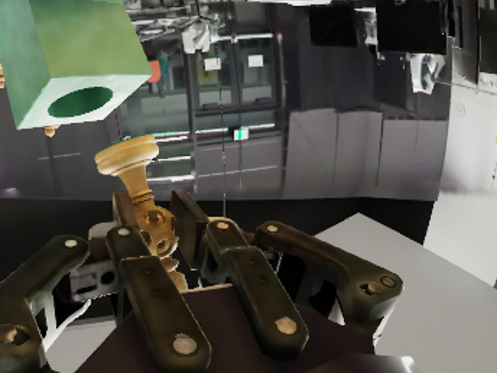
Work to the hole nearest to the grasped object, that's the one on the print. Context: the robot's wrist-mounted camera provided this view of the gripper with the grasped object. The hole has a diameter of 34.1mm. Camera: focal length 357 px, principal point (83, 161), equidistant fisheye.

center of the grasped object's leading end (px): (123, 144)
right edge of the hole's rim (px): (113, 92)
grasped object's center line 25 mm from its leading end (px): (140, 195)
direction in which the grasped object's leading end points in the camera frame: [-0.30, -0.94, 0.16]
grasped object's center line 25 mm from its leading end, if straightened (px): (140, 195)
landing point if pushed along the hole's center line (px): (106, 94)

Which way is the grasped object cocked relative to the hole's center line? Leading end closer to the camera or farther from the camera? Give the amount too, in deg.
3° closer

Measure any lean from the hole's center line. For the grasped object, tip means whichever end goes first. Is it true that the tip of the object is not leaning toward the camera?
No

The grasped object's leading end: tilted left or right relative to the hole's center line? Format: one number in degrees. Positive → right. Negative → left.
-1
